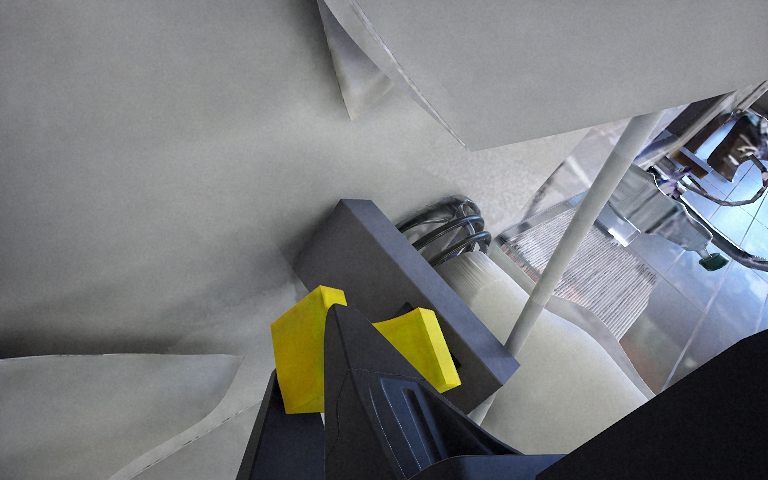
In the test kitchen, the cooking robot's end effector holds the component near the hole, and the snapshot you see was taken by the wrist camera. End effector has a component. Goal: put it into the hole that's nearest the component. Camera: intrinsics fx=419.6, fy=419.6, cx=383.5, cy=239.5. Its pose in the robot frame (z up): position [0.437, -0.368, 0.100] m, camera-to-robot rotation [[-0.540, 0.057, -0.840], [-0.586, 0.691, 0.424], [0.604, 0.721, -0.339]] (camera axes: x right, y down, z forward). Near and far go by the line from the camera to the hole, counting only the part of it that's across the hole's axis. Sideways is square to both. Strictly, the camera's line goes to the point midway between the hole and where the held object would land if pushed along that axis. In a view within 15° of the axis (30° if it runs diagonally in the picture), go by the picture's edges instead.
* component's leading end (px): [421, 359]
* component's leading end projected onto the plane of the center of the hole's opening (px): [435, 350]
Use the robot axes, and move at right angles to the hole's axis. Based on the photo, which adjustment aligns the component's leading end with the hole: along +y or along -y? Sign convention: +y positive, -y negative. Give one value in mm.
11.4
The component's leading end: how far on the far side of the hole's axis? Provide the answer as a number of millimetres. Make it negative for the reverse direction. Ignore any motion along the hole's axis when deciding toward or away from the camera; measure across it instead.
-12.3
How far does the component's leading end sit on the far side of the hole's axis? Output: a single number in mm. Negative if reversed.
-12.3
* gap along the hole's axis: 14.1 mm
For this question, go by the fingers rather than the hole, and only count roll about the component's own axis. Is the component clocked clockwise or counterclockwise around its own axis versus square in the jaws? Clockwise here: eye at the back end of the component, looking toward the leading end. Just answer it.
clockwise
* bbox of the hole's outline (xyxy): [366, 299, 461, 406]
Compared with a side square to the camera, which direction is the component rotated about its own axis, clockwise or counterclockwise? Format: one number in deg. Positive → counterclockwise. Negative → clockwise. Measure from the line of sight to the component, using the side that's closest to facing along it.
28
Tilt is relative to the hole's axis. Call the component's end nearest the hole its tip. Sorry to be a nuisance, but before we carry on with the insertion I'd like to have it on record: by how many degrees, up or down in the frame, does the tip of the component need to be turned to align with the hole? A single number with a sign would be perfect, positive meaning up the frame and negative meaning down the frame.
+21°
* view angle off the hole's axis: 34 degrees
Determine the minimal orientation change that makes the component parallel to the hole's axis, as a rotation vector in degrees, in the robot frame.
[0, -21, 4]
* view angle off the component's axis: 38 degrees
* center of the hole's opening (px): [411, 353]
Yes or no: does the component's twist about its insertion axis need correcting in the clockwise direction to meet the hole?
No
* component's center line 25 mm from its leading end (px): [380, 356]
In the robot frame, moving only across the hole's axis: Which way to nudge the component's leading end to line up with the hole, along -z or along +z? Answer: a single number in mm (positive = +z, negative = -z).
-6.4
